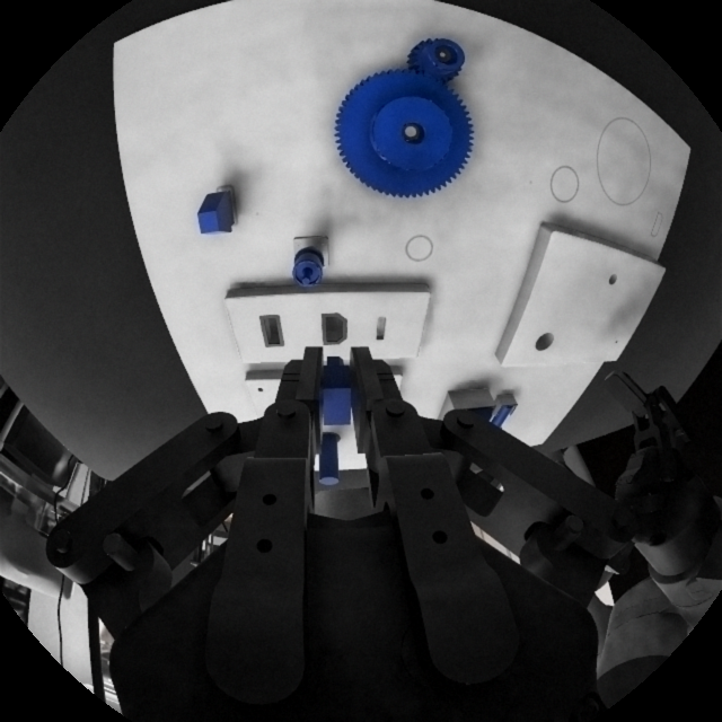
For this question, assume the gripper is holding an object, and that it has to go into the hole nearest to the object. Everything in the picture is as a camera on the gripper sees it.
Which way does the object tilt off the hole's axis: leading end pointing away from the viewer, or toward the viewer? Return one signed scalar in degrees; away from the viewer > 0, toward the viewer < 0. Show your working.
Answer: Leading end at (335, 370)
20 mm back along its center line: (336, 398)
If it were straight, that would be at (336, 403)
The difference has a component of 4.1 px toward the viewer
At about 1.47 px/mm, that's 4.1 / 1.47 = 2.8 mm
Its rear end leans asin(2.8 / 20) = 8° that way, so its leading end points away from the viewer
=> 8
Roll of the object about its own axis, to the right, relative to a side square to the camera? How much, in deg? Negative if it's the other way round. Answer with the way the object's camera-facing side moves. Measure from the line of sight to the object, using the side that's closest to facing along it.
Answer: 3
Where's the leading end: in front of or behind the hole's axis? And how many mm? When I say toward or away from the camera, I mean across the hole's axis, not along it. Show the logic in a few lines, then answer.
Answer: Leading end at (335, 370), hole at (334, 329)
Gap along the axis ≈ 37.5 mm
Pushed straight in, it lands at (333, 324)
Its miss has a component of 5.2 px toward the viewer
Scale that way ≈ 1.39 px/mm
Offset = 5.2 / 1.39 = 3.7 mm
=> 3.7 mm in front
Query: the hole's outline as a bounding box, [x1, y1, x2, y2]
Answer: [326, 317, 342, 341]
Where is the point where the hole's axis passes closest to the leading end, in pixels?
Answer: (336, 376)
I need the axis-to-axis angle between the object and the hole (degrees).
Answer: 8
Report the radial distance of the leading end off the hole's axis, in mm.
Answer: 3.8
